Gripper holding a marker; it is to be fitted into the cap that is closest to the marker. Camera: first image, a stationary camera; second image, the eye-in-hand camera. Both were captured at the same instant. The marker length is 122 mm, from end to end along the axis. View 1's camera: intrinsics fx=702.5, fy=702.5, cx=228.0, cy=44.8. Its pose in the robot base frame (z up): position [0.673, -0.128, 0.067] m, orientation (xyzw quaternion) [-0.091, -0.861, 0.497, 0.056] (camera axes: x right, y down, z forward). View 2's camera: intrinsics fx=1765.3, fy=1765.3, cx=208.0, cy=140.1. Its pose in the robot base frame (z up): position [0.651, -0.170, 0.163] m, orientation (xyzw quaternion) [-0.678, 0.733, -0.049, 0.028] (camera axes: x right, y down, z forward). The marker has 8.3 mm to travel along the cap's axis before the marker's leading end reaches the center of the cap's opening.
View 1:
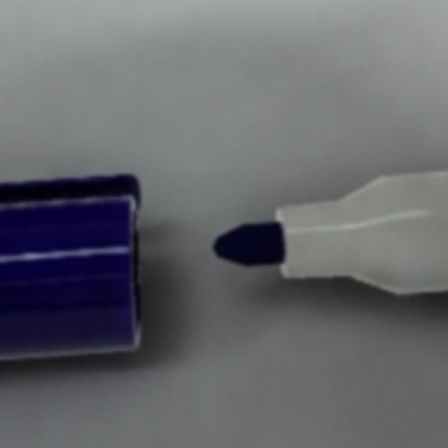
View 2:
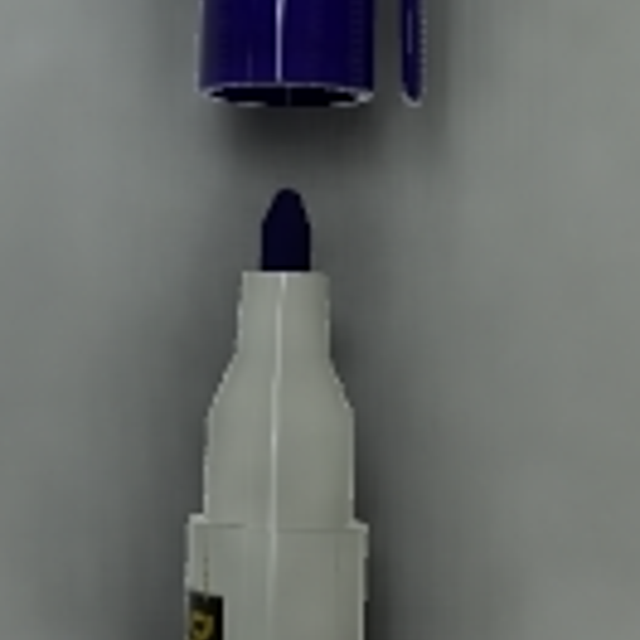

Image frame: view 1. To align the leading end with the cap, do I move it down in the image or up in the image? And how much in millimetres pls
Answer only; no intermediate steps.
1.8 mm down

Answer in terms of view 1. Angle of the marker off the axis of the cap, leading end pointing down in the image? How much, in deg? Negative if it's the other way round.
0

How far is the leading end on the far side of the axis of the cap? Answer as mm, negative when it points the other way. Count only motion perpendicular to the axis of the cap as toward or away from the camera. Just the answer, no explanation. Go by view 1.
-1.4

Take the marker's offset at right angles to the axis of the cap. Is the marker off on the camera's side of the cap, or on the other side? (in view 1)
the camera's side
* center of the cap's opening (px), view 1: [136, 270]
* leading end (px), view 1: [212, 247]
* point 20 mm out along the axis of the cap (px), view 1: [318, 257]
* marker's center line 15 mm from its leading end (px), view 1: [349, 237]
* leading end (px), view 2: [287, 187]
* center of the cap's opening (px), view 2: [284, 95]
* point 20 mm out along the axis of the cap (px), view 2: [278, 322]
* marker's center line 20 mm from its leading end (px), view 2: [280, 419]
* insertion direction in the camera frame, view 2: [0.03, -0.99, 0.11]
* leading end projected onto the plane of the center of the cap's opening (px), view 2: [289, 92]
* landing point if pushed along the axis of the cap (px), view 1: [134, 253]
